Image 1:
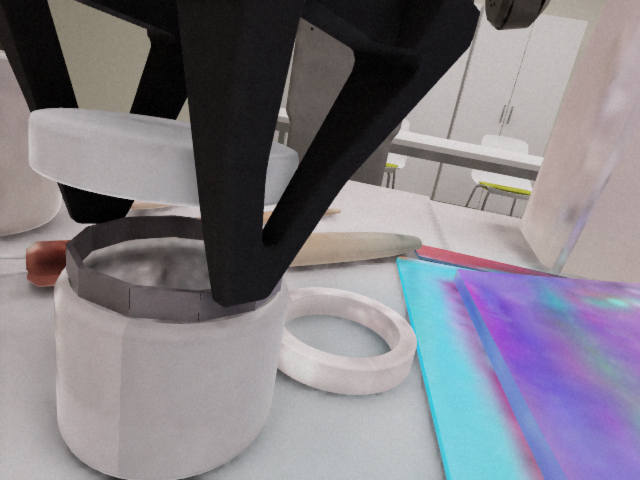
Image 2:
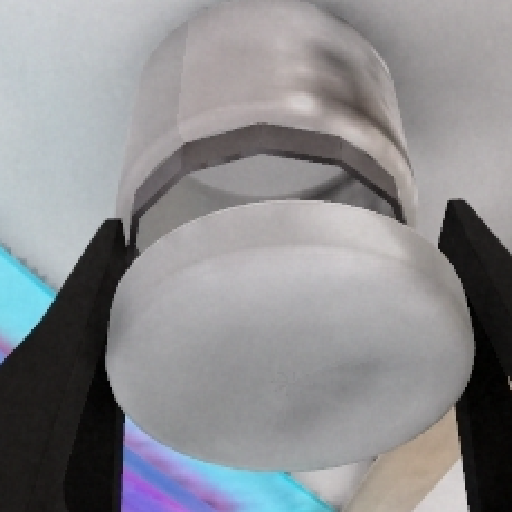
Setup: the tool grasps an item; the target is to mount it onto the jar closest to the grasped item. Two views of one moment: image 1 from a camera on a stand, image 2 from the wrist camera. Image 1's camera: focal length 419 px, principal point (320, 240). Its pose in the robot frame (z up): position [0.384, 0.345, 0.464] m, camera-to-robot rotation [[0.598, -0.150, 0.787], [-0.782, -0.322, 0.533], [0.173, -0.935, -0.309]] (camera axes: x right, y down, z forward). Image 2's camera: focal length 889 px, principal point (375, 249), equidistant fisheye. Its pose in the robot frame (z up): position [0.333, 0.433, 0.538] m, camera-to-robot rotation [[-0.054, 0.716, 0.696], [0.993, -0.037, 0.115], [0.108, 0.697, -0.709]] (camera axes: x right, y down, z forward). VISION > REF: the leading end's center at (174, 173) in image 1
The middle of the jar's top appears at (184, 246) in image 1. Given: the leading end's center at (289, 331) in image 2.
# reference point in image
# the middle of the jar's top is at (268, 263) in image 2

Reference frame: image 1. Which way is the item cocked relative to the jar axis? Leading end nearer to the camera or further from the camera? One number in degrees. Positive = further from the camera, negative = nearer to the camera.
-1
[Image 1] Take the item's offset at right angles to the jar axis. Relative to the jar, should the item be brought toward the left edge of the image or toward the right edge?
It should be brought toward the right edge.
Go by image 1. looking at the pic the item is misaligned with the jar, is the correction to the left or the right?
to the right
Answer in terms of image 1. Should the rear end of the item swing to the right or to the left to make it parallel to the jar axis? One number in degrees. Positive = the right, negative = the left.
-1
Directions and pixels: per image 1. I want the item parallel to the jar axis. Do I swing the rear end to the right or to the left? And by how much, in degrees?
1° left
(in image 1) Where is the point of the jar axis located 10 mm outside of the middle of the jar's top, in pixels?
(187, 210)
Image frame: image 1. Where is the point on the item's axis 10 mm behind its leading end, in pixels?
(178, 133)
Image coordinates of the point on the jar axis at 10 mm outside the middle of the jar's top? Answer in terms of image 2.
(270, 302)
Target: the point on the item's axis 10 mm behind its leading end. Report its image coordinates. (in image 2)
(291, 379)
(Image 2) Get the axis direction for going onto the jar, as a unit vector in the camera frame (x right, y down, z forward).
[-0.11, -0.70, 0.71]
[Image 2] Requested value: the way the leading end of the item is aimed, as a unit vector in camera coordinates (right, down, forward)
[-0.11, -0.71, 0.69]
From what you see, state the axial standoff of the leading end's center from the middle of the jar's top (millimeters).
19.1
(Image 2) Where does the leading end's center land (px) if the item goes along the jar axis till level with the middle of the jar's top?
(284, 253)
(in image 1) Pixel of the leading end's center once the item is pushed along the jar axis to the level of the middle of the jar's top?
(170, 243)
